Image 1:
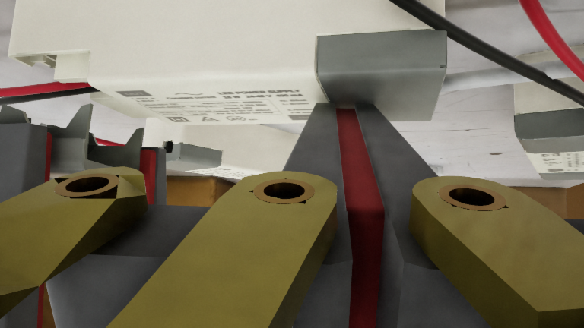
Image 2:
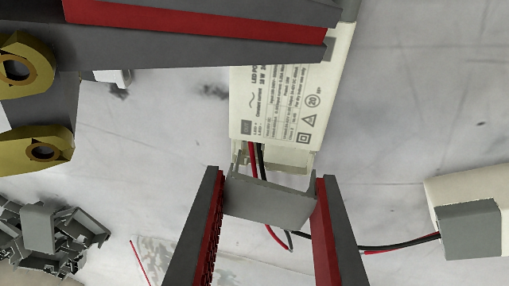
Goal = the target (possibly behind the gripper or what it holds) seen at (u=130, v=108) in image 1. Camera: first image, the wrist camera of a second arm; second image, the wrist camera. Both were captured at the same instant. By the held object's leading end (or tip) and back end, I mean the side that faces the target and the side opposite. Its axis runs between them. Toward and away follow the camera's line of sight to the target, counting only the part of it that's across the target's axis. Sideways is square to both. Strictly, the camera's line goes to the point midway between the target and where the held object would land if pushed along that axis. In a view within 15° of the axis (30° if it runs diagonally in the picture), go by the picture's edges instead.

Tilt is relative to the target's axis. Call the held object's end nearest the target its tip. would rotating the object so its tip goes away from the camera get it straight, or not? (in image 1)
yes

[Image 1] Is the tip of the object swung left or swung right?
It's swung left.

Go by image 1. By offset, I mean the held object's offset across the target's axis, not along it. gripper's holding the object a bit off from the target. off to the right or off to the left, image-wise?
to the left

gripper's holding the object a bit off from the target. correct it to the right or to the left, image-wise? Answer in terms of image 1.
to the right

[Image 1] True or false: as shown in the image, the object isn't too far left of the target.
False
